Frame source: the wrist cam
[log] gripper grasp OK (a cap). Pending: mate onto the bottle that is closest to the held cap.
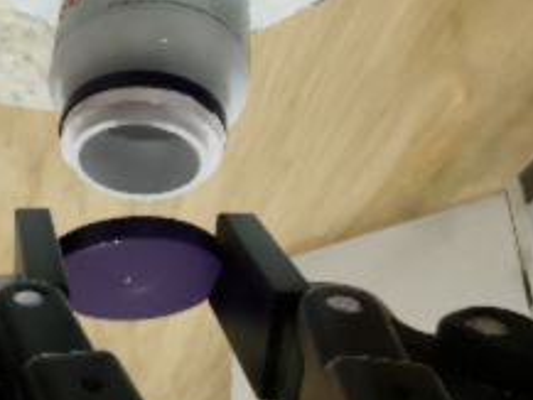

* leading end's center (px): (130, 263)
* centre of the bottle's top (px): (138, 162)
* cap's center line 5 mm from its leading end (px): (132, 283)
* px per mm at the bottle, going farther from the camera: 2.5
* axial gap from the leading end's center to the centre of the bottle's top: 28.0 mm
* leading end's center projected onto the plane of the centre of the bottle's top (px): (140, 158)
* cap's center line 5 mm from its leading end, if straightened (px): (128, 283)

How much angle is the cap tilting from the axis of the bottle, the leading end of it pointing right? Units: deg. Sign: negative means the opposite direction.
-10

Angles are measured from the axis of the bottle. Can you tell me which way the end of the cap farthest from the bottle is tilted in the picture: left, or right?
Right
